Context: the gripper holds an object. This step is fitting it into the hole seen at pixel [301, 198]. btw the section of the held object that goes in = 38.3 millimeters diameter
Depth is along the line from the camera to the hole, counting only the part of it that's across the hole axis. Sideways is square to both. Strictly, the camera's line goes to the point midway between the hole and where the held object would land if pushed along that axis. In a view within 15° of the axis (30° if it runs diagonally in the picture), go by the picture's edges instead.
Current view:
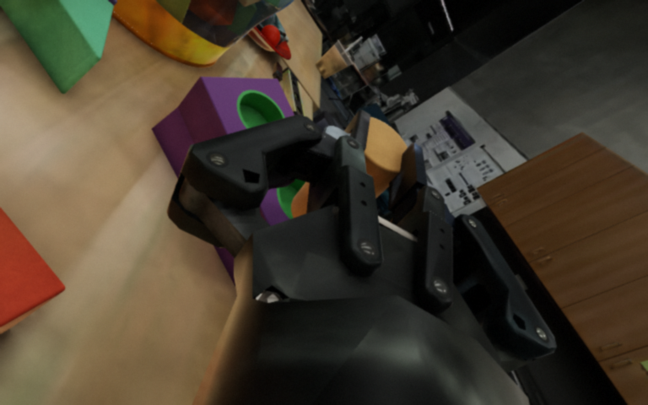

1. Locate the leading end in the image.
[316, 214]
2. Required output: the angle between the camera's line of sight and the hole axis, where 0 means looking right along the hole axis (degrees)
46°
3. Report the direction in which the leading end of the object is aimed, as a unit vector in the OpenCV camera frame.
[-0.48, 0.53, 0.70]
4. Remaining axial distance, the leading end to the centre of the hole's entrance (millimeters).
24.7 mm
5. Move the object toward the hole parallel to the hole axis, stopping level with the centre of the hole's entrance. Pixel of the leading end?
[293, 226]
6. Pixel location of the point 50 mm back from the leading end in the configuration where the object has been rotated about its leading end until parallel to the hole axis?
[371, 186]
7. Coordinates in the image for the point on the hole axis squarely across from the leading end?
[322, 185]
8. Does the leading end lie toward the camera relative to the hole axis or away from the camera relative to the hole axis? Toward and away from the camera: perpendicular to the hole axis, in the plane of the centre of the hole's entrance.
toward
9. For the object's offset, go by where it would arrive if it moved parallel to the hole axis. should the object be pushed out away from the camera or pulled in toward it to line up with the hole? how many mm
pushed out away from the camera, 20.8 mm
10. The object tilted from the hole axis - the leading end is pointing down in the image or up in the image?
down
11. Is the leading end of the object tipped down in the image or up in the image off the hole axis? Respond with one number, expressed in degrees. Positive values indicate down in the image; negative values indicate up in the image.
+14
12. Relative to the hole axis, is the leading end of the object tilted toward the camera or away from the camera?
away
